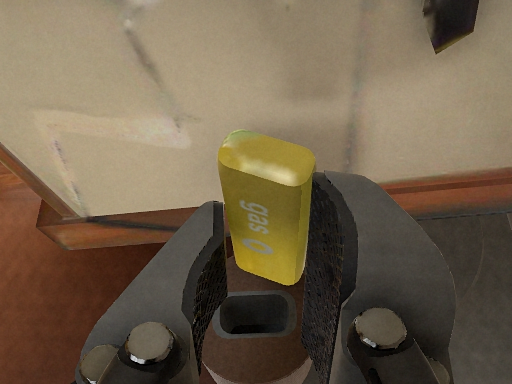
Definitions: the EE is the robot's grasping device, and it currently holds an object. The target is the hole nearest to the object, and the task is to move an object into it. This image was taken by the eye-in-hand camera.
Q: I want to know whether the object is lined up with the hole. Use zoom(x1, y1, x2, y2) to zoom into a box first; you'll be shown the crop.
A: zoom(120, 124, 380, 384)
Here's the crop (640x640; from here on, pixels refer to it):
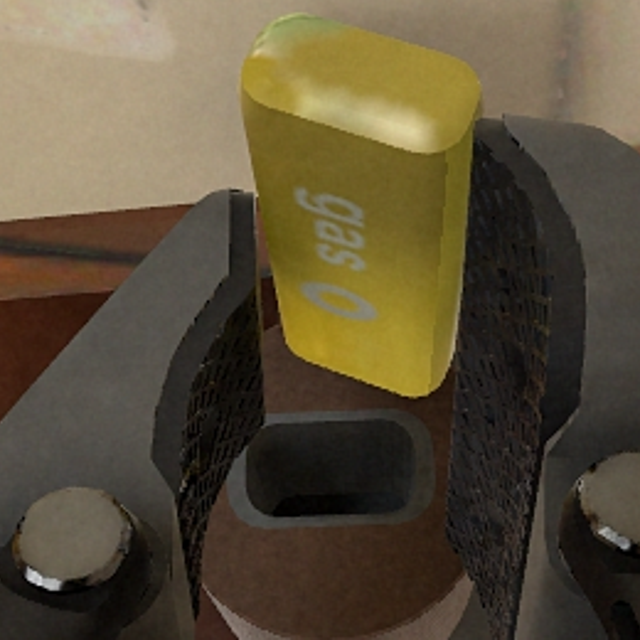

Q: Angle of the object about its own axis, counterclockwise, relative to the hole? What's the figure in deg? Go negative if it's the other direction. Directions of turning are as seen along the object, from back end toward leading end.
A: -23

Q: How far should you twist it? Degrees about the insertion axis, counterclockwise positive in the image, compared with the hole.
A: +23

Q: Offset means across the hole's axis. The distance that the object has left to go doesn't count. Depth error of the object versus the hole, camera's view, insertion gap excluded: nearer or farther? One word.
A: farther

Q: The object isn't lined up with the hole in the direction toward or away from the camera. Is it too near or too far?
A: Too far

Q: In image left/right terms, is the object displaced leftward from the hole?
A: No

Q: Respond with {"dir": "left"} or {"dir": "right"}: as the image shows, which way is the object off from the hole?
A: {"dir": "right"}

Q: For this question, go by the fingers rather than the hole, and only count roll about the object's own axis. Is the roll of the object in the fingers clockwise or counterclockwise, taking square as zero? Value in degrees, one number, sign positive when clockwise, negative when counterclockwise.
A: 20

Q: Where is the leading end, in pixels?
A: (369, 345)

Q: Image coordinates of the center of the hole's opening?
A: (330, 467)

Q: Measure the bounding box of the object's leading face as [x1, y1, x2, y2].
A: [288, 292, 450, 400]

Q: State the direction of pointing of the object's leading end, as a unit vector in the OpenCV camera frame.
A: [0.04, 0.50, 0.87]

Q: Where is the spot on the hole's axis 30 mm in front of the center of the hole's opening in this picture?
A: (318, 390)

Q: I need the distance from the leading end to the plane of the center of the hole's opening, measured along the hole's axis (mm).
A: 13.6 mm

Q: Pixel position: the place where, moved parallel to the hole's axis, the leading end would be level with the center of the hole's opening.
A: (371, 381)

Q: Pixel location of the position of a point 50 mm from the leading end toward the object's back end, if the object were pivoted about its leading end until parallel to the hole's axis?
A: (360, 144)
